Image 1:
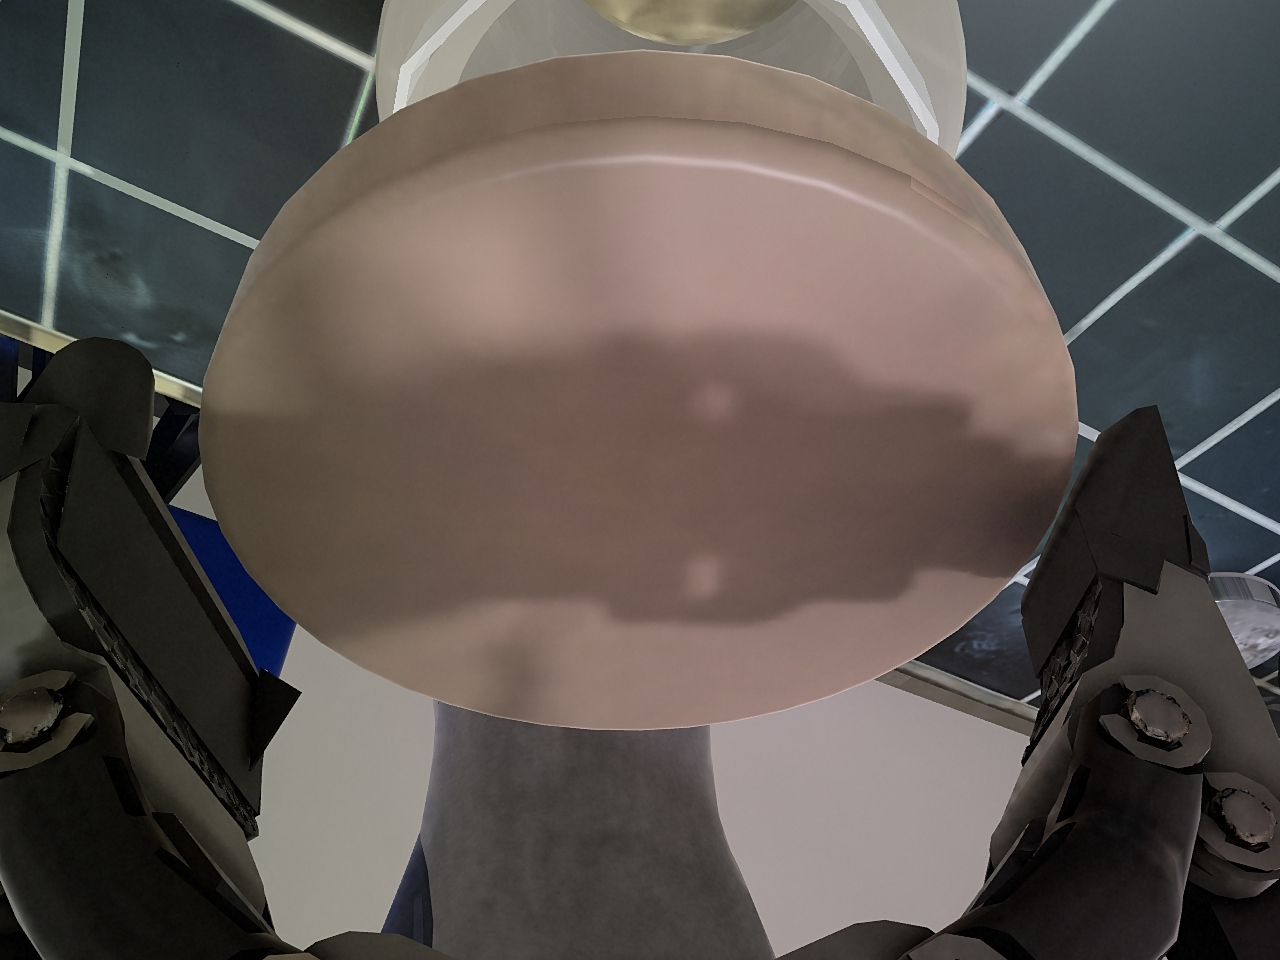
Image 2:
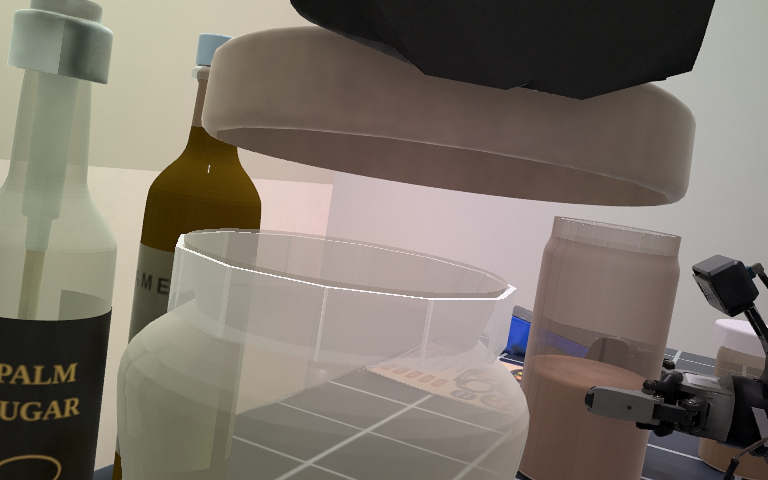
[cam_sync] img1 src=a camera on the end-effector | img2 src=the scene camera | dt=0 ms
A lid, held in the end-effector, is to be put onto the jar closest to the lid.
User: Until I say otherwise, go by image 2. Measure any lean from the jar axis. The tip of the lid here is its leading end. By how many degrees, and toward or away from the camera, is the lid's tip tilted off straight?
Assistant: 5 degrees, toward the camera.
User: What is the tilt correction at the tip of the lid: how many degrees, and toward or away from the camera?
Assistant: 5° away from the camera
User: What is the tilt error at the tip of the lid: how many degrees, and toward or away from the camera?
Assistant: 5° toward the camera
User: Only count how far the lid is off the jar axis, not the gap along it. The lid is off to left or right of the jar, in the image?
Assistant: Right
